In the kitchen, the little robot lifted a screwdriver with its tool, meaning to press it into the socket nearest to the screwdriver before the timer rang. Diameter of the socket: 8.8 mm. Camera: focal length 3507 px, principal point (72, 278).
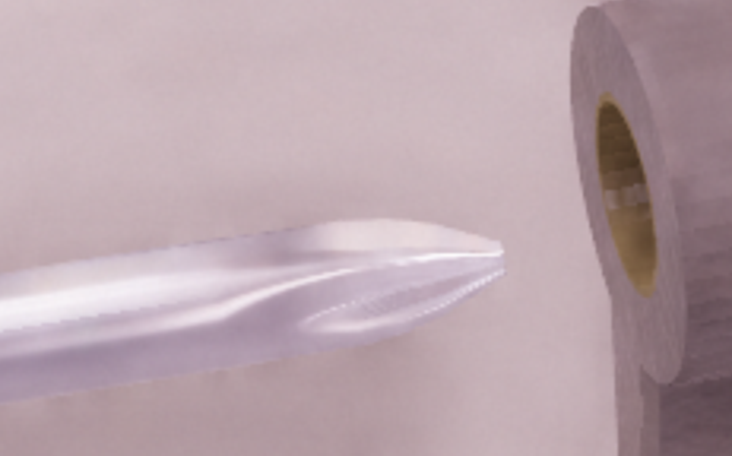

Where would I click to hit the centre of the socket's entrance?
(625, 195)

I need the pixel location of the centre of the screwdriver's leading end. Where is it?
(503, 258)

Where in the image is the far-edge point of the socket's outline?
(604, 200)

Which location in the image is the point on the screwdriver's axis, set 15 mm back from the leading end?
(183, 310)

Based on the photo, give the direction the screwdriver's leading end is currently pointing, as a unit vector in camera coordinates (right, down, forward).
[0.97, -0.16, -0.15]

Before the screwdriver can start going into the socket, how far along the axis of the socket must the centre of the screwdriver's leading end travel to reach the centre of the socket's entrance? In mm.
6.1 mm

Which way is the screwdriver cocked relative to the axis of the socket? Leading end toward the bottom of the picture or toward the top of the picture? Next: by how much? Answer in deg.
2° down

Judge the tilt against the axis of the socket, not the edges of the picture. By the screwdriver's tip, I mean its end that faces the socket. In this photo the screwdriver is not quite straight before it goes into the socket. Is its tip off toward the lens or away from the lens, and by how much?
Toward the lens, 13°

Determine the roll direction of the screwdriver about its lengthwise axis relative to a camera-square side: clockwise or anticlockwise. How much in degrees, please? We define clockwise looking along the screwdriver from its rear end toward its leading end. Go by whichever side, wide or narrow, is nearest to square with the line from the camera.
27° clockwise
